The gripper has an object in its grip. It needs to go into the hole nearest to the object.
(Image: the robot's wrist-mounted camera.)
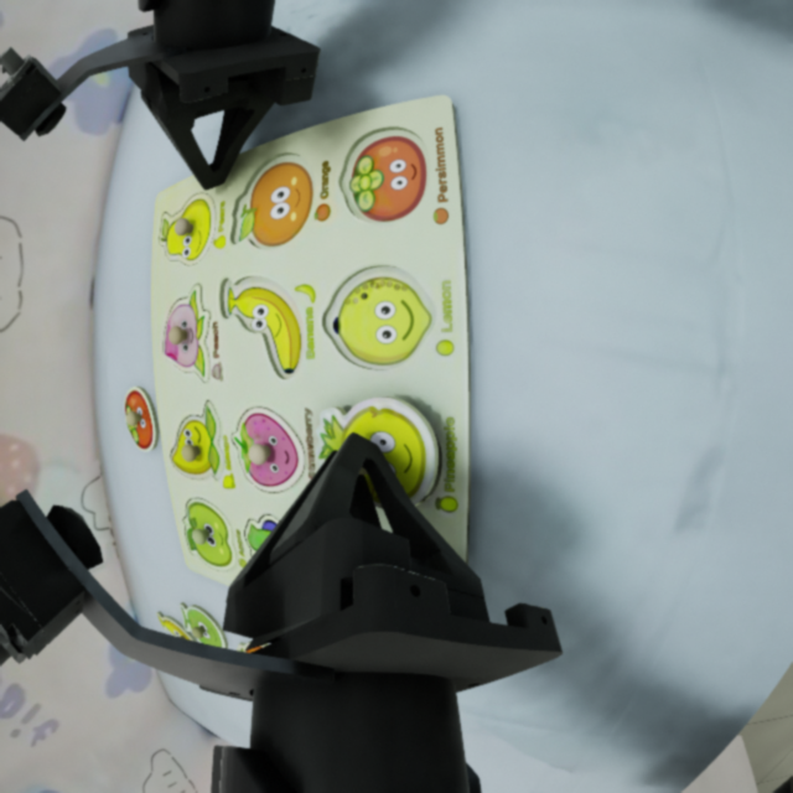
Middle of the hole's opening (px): x=377, y=458
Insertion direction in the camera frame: [0.36, -0.13, 0.93]
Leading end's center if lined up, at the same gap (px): x=366, y=465
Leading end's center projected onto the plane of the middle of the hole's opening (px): x=384, y=446

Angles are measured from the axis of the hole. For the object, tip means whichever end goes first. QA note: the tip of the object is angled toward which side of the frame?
Right

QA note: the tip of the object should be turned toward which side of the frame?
Left

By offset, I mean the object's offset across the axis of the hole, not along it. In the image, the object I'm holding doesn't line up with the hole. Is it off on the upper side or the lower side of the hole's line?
upper

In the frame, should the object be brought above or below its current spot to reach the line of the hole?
Below

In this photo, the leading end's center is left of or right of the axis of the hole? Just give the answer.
Right

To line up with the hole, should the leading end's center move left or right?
Left

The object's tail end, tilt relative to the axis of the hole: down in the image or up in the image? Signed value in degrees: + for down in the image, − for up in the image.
-2
